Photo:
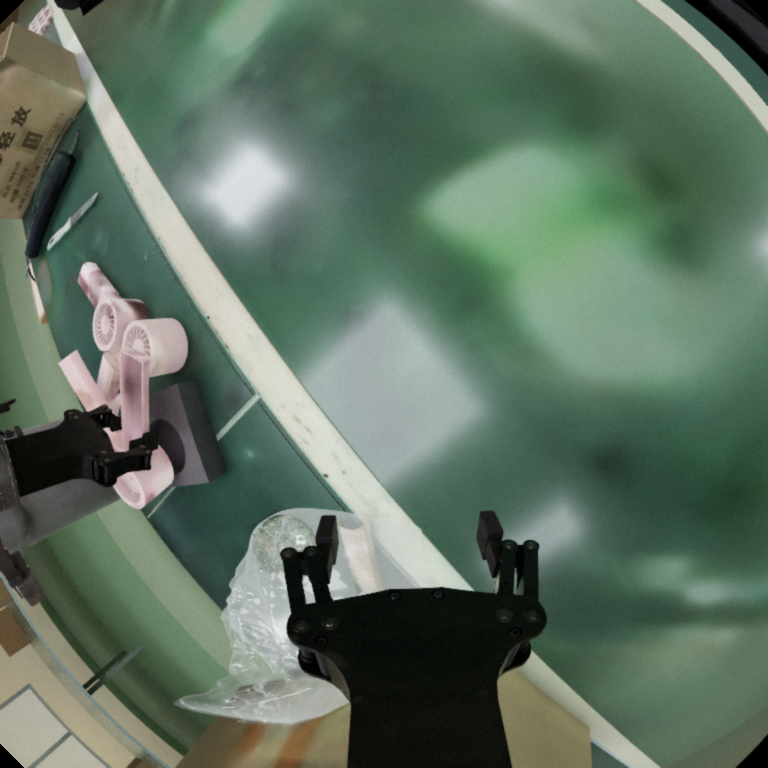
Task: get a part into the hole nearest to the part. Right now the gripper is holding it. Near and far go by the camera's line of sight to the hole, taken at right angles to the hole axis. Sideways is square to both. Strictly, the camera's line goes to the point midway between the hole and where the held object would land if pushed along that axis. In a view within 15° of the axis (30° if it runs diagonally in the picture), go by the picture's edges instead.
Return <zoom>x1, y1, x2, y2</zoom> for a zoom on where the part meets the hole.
<zoom>110, 400, 240, 530</zoom>
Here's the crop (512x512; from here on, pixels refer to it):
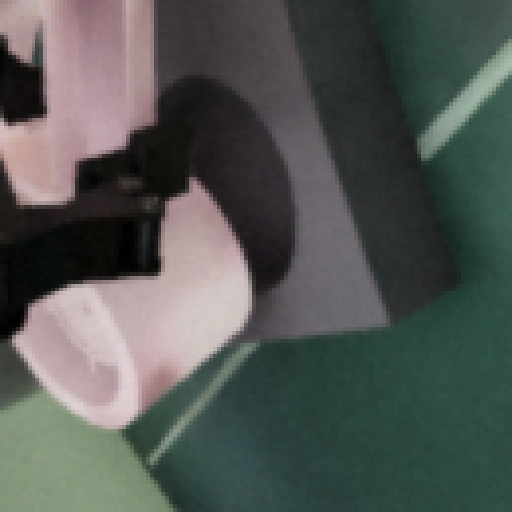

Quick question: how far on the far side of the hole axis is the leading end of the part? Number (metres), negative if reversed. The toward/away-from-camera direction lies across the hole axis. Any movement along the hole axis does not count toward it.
0.0199

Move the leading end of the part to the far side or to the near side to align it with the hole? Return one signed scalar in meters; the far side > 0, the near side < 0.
-0.0199

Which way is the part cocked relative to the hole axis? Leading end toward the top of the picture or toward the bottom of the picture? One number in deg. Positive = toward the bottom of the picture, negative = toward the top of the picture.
-9

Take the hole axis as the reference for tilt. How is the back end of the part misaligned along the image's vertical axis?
Tilted down
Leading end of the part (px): (174, 245)
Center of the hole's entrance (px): (218, 187)
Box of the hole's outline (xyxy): [147, 75, 296, 296]
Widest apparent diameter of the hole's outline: 231 px
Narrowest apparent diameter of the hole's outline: 133 px
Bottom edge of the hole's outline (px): (263, 294)
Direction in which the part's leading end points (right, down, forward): [0.21, -0.31, 0.93]
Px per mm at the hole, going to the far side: 2.1
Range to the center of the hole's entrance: 41.8 cm
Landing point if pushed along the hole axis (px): (195, 236)
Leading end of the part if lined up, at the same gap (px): (197, 196)
